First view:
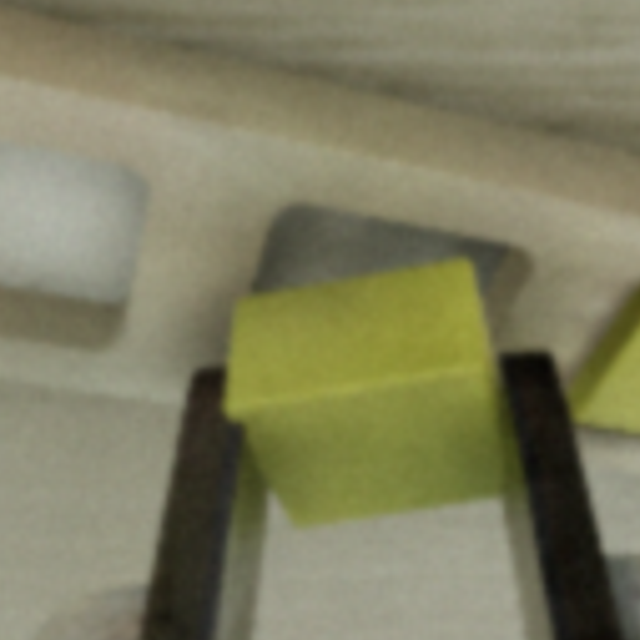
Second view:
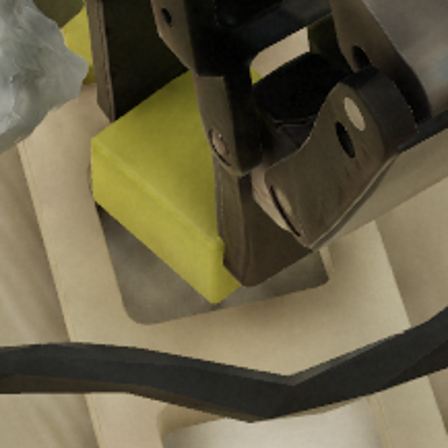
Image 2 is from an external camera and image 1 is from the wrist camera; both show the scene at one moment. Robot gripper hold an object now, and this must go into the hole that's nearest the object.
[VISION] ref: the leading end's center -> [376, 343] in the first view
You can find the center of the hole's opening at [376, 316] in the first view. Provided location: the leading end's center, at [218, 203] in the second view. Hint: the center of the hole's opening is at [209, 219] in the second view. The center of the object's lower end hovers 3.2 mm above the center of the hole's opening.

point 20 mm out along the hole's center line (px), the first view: [377, 446]
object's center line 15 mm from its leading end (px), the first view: [380, 446]
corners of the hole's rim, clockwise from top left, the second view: [82, 159], [285, 113], [340, 281], [130, 329]
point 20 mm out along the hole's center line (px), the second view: [205, 151]
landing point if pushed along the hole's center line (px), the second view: [218, 214]
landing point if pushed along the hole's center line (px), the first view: [376, 325]

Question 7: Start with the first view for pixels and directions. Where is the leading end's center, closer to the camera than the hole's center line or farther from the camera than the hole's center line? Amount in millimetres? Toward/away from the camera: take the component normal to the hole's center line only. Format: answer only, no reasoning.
farther, 1.9 mm

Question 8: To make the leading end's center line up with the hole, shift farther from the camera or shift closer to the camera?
closer

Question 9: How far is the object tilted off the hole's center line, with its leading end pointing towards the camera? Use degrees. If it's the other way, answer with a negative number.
+3

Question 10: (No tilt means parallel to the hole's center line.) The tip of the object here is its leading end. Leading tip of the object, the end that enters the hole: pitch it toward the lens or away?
Away

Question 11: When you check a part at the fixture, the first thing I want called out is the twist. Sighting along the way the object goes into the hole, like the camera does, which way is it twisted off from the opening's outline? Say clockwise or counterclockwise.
counterclockwise

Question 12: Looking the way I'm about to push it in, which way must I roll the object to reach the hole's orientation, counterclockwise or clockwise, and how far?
Clockwise, 29°.

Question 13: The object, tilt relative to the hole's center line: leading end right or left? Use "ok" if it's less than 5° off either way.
ok
